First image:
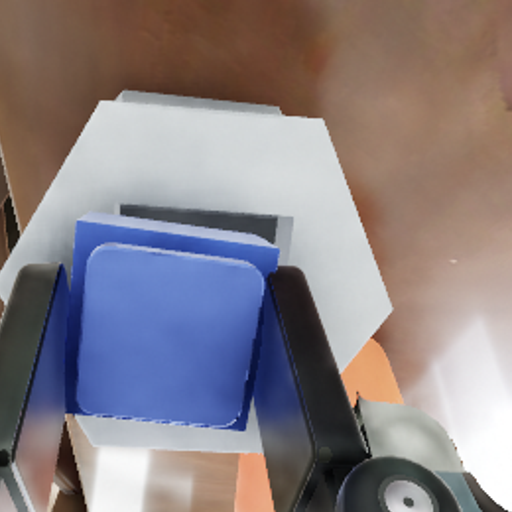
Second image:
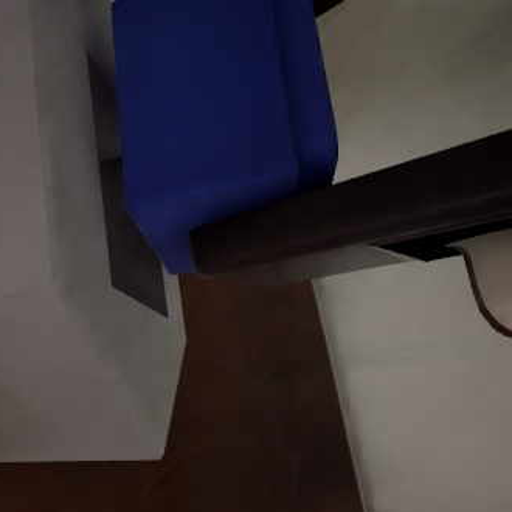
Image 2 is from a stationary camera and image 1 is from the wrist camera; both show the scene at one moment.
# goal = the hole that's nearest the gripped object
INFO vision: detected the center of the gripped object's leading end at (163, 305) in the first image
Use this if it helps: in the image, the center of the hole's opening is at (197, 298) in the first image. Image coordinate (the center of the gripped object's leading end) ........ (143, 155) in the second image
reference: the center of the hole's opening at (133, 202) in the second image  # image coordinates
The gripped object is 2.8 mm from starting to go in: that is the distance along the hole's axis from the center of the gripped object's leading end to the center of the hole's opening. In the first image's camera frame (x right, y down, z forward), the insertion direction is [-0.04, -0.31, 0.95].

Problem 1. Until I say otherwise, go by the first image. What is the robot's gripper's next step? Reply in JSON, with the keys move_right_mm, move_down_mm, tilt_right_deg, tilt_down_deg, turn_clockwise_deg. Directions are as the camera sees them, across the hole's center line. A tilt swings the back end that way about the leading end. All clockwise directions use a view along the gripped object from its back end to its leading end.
{"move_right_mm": 6.8, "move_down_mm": -0.6, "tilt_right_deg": -2, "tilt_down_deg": 2, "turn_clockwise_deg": -4}
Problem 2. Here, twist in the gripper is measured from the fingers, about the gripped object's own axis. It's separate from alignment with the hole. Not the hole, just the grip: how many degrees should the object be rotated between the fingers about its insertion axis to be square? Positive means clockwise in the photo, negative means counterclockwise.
-6°
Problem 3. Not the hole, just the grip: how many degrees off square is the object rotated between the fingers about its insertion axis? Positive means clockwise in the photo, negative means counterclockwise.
6°
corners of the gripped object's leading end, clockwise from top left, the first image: (89, 211), (257, 234), (229, 388), (74, 372)
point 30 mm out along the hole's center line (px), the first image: (210, 350)
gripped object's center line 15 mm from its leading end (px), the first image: (166, 326)
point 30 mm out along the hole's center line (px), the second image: (352, 147)
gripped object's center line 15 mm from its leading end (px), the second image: (245, 130)
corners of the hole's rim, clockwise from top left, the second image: (85, 45), (146, 148), (168, 318), (111, 286)
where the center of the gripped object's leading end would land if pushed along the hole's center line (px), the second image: (126, 160)
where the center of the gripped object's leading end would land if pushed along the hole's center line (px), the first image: (163, 301)
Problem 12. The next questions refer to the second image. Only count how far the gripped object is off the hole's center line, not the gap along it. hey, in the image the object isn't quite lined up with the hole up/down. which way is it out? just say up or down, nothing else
up
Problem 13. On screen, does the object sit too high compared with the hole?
Yes
